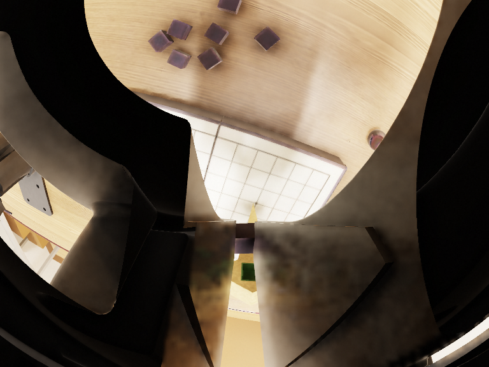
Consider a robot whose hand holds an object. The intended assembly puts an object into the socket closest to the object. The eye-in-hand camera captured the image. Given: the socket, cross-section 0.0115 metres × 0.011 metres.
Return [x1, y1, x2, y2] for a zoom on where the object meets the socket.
[190, 210, 290, 310]
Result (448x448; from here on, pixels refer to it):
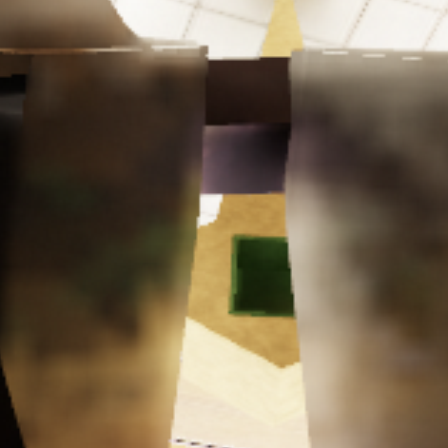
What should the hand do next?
Roll the object 7° clockwise, as seen from its tail end. Shift the object 6.4 mm right and 3.5 mm closer to the camera. Then slide it straight in.
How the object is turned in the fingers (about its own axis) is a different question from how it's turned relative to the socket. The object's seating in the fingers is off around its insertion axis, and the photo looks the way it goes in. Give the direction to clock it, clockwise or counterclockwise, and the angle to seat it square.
clockwise, 6°
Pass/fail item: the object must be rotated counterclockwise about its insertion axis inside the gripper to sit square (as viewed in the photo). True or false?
False
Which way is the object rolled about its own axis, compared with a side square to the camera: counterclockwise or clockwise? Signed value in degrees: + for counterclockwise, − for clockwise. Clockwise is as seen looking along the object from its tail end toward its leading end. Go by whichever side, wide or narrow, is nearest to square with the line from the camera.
9
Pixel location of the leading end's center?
[240, 160]
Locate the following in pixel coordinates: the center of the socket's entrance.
[283, 276]
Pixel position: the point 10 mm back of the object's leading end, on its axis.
[246, 97]
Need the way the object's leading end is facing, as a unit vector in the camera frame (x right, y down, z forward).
[-0.06, 0.85, 0.52]
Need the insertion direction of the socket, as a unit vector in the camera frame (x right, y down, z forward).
[-0.05, 0.84, 0.53]
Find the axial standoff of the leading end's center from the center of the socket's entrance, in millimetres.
17.0
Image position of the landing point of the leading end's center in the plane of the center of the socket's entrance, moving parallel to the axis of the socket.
[234, 248]
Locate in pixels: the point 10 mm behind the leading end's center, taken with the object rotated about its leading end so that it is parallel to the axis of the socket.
[245, 99]
